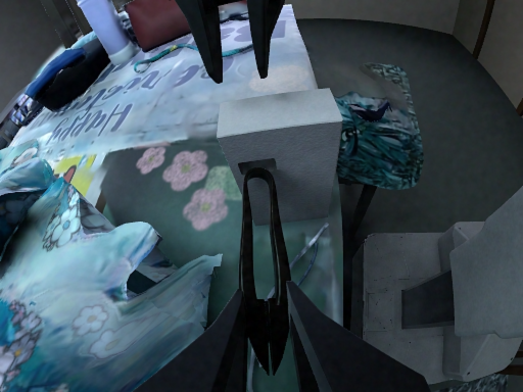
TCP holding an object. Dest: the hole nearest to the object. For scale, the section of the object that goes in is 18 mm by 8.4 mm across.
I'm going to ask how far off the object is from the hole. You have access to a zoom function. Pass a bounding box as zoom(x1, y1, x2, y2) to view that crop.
zoom(170, 110, 360, 300)
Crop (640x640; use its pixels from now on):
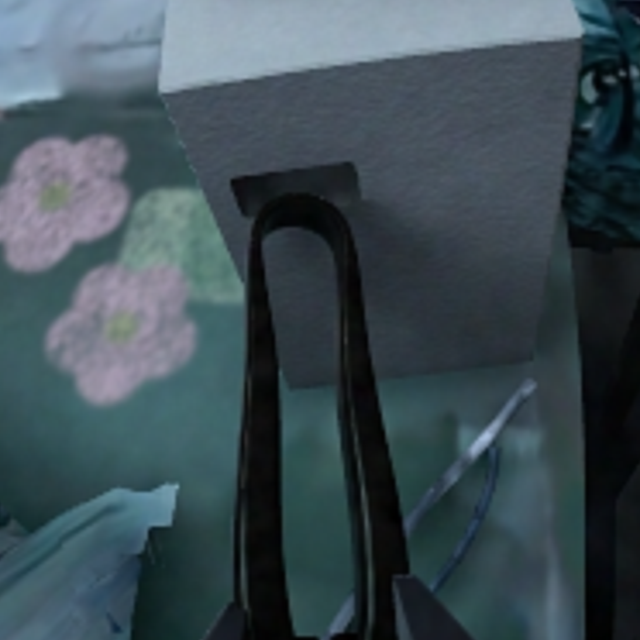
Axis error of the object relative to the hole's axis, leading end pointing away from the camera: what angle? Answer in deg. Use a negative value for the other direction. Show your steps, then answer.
If it were straight, the object would be seen about 53° from end-on
It's seen about 55° from end-on
Its rear end leans 55 - 53 = 2° away from the camera, so its leading end points towards the camera
Answer: -2
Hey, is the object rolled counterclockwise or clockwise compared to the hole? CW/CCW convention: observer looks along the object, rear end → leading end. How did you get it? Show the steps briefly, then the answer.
Across its leading end, its midline runs from x=268, y=204 to x=324, y=206
Matched to the hole, that would run from x=268, y=209 to x=324, y=201
So it's rolled about 18° clockwise
Answer: clockwise
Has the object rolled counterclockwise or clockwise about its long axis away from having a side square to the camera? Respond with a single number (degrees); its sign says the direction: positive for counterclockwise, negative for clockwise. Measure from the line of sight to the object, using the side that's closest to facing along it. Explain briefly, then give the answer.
Across its leading end, its midline runs from x=268, y=204 to x=324, y=206
Square to the camera, that would run from x=268, y=207 to x=324, y=203
So it's rolled about 10° clockwise
Answer: -10
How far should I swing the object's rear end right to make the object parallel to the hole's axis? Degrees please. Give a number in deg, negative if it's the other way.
-1
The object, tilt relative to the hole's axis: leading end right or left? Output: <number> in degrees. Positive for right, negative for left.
-1
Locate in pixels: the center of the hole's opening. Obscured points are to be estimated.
x=296, y=191
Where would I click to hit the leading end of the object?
x=296, y=205
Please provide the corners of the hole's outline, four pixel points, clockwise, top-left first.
x=227, y=178, x=355, y=160, x=362, y=203, x=243, y=219
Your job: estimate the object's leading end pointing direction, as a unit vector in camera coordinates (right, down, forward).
[-0.06, -0.87, 0.48]
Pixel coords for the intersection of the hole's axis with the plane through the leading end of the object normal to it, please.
x=297, y=205
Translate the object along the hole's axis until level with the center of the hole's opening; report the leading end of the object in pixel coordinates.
x=295, y=191
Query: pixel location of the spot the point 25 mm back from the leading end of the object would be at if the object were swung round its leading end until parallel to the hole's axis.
x=303, y=338
